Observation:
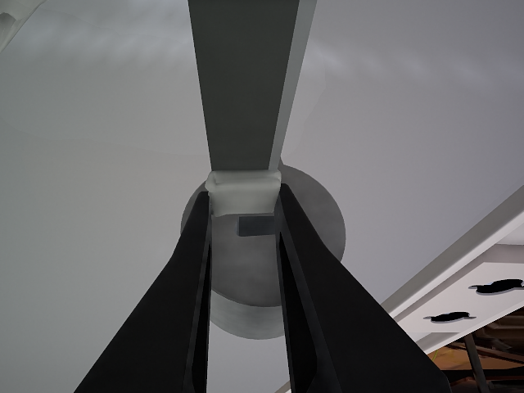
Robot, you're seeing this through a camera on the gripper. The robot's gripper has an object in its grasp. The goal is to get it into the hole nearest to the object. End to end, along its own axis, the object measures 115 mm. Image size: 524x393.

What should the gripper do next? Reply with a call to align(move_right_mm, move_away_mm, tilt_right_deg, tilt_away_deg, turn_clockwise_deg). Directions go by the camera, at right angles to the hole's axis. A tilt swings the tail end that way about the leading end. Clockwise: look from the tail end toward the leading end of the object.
align(8.3, 12.9, -1, 14, 0)
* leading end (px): [243, 208]
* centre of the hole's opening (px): [263, 226]
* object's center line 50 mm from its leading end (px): [247, 144]
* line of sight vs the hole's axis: 30 degrees
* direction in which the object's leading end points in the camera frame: [-0.06, 0.32, 0.94]
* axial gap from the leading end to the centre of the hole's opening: 33.9 mm
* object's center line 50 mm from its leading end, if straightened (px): [247, 101]
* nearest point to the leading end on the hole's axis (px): [269, 179]
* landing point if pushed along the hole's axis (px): [241, 251]
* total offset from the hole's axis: 15.4 mm
